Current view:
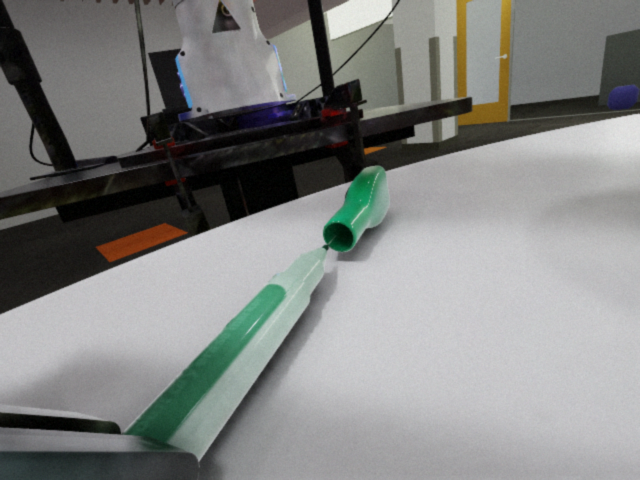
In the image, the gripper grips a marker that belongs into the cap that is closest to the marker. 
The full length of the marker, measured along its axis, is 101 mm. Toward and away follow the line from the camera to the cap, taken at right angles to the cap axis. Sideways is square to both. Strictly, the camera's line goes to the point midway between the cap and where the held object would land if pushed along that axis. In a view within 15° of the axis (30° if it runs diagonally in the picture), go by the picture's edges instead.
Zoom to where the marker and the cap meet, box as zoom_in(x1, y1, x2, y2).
zoom_in(270, 190, 380, 300)
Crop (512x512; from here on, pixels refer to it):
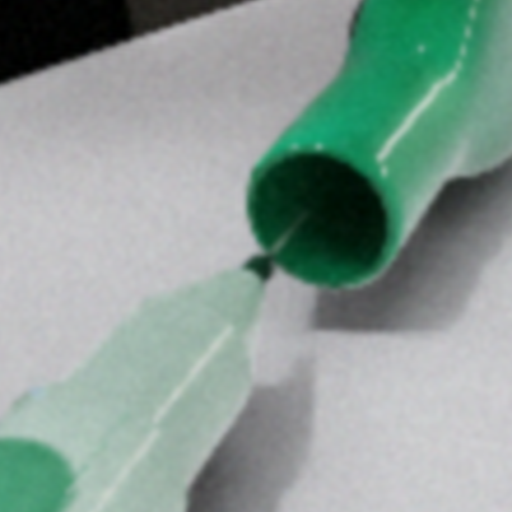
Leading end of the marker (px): x=272, y=252
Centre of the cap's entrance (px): x=319, y=218
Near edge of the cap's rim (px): x=357, y=169
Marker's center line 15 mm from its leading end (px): x=175, y=371
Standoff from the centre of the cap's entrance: 2.5 mm
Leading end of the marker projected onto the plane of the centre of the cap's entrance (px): x=285, y=235

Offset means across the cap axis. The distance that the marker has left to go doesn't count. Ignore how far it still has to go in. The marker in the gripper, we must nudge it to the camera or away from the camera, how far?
To the camera, 2.6 mm.

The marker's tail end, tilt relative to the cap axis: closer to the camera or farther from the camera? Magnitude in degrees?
1 degree closer
